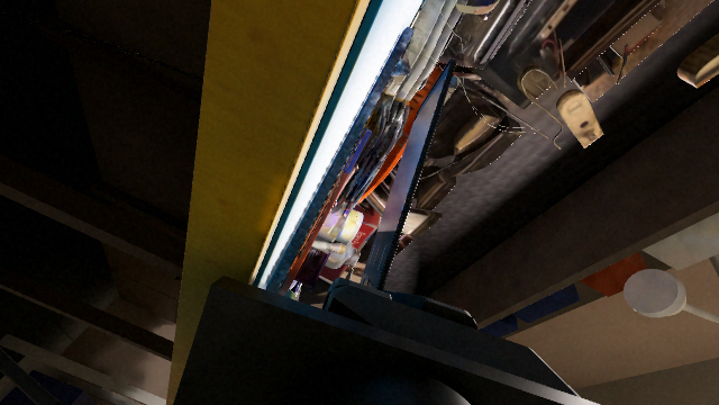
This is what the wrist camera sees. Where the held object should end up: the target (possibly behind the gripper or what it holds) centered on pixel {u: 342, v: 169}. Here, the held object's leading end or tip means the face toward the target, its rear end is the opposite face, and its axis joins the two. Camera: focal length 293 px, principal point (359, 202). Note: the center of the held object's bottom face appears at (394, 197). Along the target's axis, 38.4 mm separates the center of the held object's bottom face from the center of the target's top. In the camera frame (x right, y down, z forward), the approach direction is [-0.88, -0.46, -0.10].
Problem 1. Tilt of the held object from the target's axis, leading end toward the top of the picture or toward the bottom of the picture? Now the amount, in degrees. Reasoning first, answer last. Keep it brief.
Leading end at (394, 197)
10 mm back along its center line: (408, 202)
If it were straight, that would be at (407, 204)
The difference has a component of 2.3 px toward the top of the picture
At about 1.53 px/mm, that's 2.3 / 1.53 = 1.5 mm
Its rear end leans asin(1.5 / 10) = 9° that way, so its leading end points toward the bottom of the picture
So: down, 9°
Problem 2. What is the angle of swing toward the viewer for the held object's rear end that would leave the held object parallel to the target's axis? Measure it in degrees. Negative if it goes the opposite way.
-4
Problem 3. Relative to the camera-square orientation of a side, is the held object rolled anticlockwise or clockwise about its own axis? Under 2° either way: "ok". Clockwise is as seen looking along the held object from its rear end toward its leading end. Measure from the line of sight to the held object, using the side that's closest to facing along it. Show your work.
Across its leading end, its midline runs from (353, 321) to (431, 86)
Square to the camera, that would run from (352, 313) to (437, 76)
So it's rolled about 10° clockwise
So: clockwise
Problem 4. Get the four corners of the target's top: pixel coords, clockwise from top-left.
(419, 23), (269, 307), (285, 277), (384, 89)
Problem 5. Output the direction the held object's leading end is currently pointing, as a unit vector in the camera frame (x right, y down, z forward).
[-0.94, -0.33, -0.03]
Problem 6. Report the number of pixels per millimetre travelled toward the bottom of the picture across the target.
1.6
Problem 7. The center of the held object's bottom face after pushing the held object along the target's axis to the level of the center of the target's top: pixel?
(342, 169)
